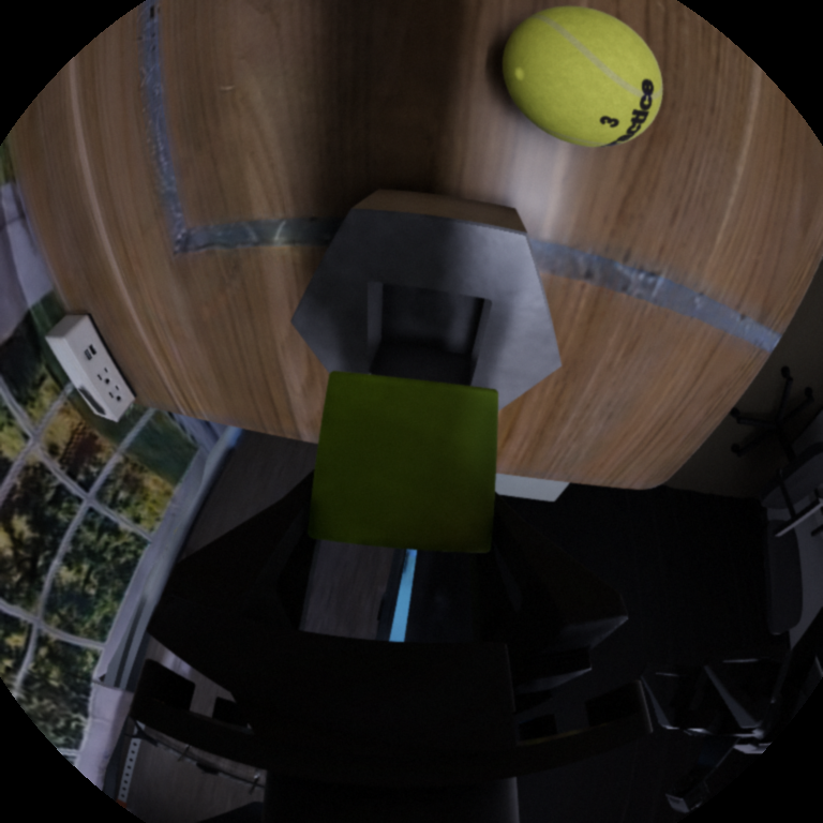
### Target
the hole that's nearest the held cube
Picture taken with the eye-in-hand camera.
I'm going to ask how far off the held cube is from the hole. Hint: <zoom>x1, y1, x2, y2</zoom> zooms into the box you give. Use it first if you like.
<zoom>180, 220, 650, 690</zoom>
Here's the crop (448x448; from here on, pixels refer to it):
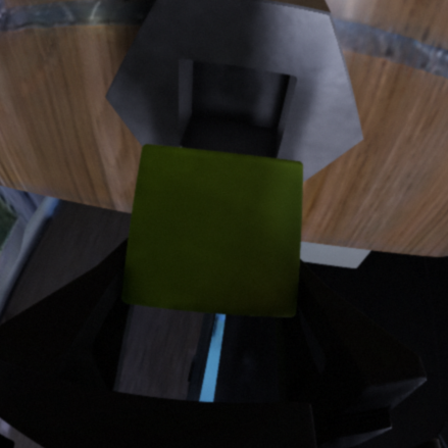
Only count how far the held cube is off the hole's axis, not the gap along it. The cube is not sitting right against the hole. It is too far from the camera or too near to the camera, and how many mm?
Too near to the camera, by 1.0 mm.
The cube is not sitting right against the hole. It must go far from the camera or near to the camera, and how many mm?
Far from the camera, by 1.0 mm.
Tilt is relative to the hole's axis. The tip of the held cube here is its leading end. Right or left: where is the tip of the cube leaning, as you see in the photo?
left
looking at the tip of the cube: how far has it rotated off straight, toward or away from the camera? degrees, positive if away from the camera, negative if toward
-26.3°
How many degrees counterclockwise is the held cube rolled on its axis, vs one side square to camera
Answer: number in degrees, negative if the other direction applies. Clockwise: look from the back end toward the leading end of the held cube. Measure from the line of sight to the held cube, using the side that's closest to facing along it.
-2.9
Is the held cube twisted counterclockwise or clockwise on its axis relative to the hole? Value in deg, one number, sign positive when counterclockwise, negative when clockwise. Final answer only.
-4.1
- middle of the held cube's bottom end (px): (218, 174)
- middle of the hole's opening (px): (231, 114)
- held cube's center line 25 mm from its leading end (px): (212, 232)
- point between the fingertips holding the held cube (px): (210, 250)
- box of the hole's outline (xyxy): [178, 58, 297, 162]
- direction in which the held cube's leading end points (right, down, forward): [0.09, -0.96, 0.26]
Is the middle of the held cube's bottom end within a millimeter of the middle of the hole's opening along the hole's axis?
no
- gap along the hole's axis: 0.0452 m
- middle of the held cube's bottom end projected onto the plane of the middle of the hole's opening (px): (232, 113)
